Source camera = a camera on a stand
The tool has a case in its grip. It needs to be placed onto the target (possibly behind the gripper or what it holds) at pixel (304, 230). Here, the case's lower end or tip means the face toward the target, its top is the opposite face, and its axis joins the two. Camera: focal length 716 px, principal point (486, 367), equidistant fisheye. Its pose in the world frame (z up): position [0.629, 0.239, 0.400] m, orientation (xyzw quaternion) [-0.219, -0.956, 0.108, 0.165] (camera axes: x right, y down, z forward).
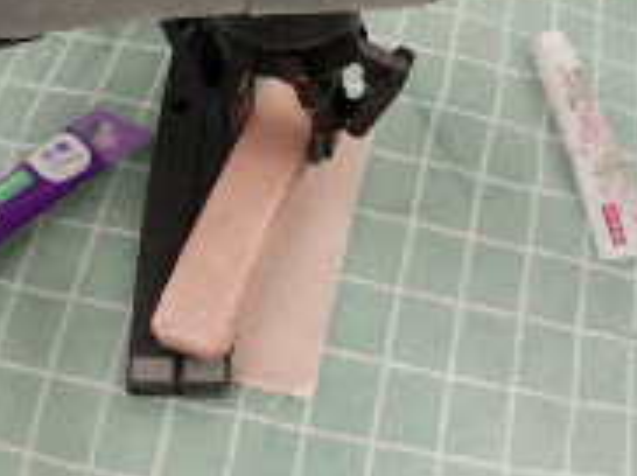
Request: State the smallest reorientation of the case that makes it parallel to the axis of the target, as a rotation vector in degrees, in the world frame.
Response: [0, -2, 0]

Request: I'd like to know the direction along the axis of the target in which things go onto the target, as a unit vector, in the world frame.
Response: [0.00, 0.00, -1.00]

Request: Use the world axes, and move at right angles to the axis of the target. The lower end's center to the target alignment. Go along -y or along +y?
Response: +y

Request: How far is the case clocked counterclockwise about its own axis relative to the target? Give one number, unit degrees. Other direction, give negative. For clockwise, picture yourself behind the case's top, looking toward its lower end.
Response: -9

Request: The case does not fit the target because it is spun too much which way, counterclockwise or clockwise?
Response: clockwise

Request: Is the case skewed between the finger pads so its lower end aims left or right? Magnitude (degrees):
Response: Can't tell exactly from this view: probably between 11° left and 18° right. I'd look again from closer, or from another side.

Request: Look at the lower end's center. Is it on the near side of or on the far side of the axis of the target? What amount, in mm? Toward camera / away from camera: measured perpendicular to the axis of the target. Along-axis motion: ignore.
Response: Unclear from this view: somewhere between 7 mm to the far side and 17 mm to the far side. I'd look again from closer, or from another side.

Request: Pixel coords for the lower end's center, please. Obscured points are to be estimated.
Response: (251, 203)

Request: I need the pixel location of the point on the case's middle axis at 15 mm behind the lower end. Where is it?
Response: (250, 190)

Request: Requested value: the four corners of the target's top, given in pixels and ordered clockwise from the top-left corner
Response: (303, 92), (376, 107), (312, 400), (224, 383)

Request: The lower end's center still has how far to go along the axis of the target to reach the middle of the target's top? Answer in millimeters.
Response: Hard to tell at this size: probably 10 to 55 mm. A closer look would settle it.

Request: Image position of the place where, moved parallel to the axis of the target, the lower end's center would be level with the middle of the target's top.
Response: (252, 216)

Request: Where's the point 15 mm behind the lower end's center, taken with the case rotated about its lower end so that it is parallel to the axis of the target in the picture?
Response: (251, 190)
